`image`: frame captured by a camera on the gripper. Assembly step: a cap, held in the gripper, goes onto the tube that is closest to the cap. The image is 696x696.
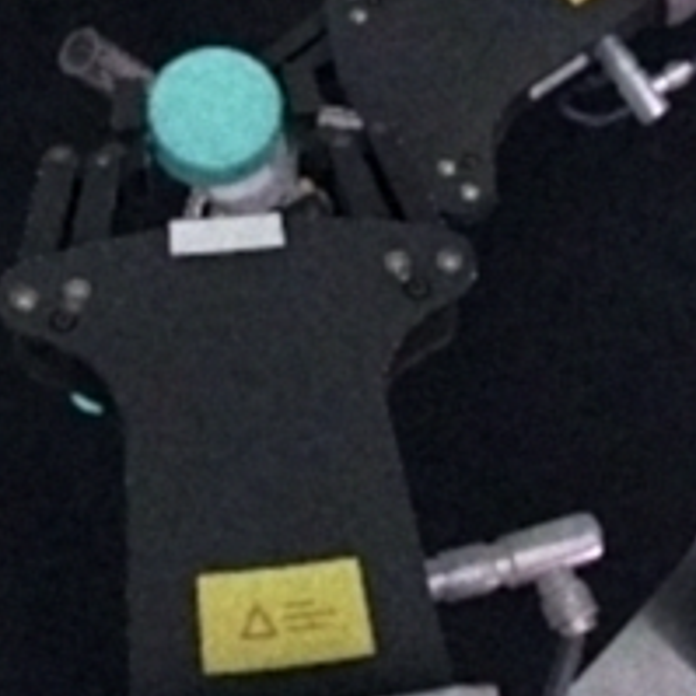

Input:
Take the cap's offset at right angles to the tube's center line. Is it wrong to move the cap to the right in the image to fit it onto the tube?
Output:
Yes
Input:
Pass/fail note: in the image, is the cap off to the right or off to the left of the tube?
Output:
Off to the right
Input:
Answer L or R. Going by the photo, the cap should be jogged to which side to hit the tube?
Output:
L
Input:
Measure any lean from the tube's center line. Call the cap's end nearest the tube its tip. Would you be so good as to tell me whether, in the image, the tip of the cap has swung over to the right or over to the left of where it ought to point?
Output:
It has swung 14° over to the left.
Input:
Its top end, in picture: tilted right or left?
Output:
right
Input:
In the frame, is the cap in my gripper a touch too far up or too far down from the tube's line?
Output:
down
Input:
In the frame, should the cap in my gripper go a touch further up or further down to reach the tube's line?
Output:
up
